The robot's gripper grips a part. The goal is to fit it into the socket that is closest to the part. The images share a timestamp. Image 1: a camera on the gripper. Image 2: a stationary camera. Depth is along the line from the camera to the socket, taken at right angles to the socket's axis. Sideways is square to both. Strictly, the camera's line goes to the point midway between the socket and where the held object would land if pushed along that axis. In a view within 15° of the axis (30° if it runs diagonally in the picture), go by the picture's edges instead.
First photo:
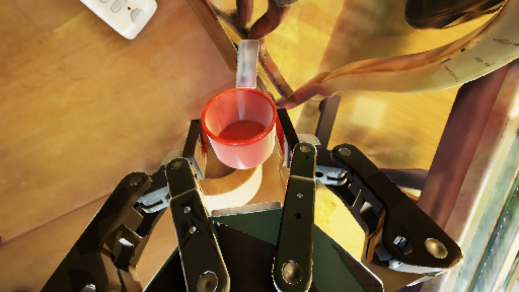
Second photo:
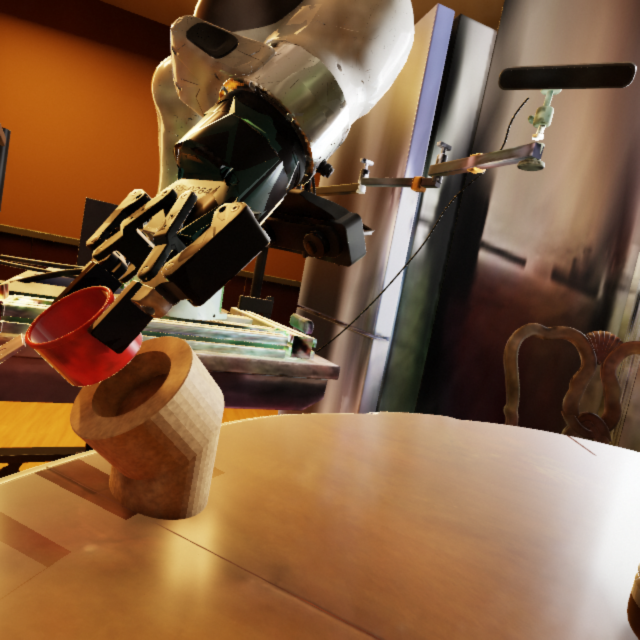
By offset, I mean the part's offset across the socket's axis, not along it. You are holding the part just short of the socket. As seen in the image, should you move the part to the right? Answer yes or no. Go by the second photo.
Yes
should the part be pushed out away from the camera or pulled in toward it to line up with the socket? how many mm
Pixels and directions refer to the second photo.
pulled in toward the camera, 25 mm
